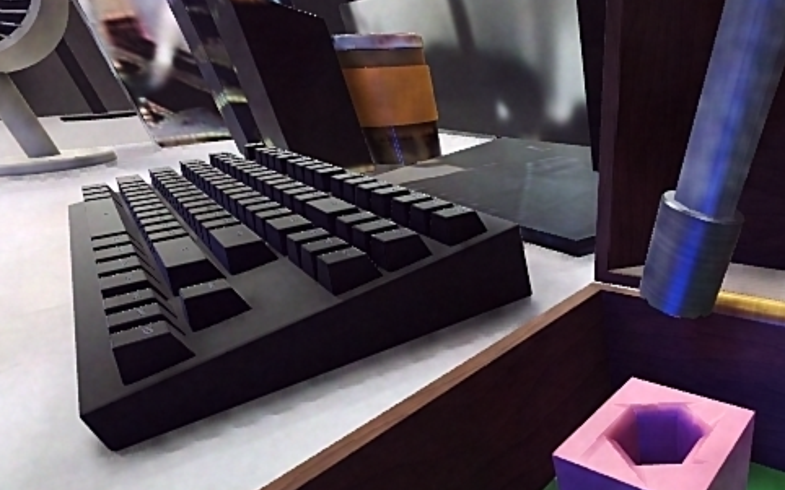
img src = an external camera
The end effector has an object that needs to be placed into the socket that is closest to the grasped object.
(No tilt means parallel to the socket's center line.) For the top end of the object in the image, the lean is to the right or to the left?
right

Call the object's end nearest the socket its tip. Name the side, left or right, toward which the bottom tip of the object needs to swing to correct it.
right

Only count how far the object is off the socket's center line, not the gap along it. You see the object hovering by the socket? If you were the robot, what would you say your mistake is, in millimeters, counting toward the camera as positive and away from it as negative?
-3 mm

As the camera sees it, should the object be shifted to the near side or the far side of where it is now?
the near side
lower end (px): [675, 300]
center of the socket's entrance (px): [657, 431]
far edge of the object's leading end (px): [674, 284]
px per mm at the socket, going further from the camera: 3.7
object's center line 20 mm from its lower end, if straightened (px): [674, 150]
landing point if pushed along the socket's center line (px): [676, 420]
